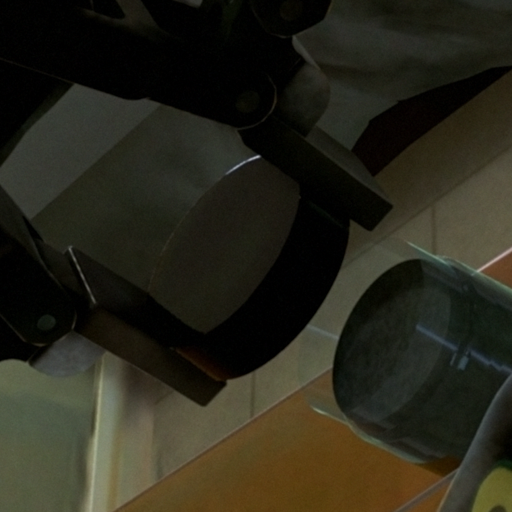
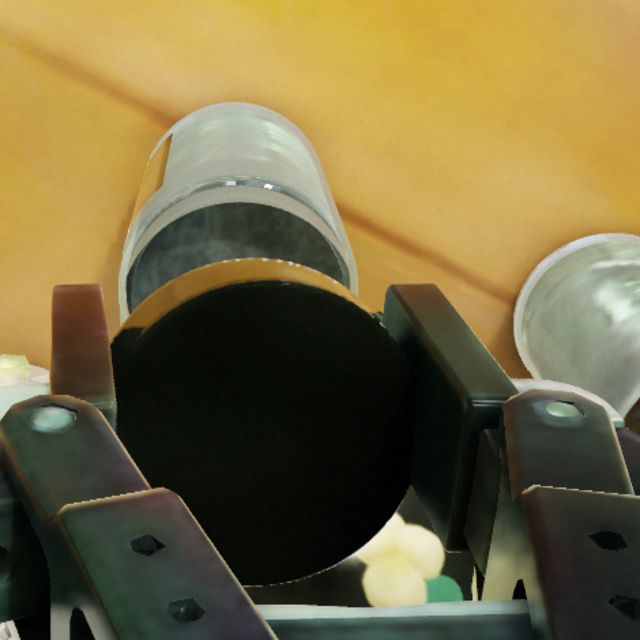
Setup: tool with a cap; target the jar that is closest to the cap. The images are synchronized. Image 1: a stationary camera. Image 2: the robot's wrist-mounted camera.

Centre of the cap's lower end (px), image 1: (268, 282)
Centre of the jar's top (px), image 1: (389, 339)
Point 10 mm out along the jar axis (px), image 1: (352, 321)
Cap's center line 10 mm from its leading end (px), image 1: (232, 256)
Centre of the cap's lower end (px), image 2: (247, 406)
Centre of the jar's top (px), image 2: (237, 301)
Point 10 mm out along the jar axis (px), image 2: (238, 321)
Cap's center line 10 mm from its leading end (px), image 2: (258, 432)
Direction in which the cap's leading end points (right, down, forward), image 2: [-0.05, -0.28, 0.96]
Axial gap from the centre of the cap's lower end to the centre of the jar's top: 34.4 mm
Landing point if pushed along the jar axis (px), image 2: (243, 325)
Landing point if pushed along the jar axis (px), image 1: (399, 347)
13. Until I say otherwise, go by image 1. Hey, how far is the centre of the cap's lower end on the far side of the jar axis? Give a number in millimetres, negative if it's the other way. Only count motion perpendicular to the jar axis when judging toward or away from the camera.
-4.5
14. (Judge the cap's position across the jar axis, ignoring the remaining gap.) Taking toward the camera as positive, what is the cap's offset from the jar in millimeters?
4.5 mm
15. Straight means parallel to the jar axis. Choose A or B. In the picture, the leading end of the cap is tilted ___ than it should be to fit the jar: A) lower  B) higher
A
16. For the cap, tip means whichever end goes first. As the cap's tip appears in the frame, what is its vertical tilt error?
Tip tilted down
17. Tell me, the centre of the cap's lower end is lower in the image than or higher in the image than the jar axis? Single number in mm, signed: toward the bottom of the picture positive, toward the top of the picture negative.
0.4
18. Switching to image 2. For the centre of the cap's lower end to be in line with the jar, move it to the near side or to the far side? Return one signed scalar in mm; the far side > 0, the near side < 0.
-4.4
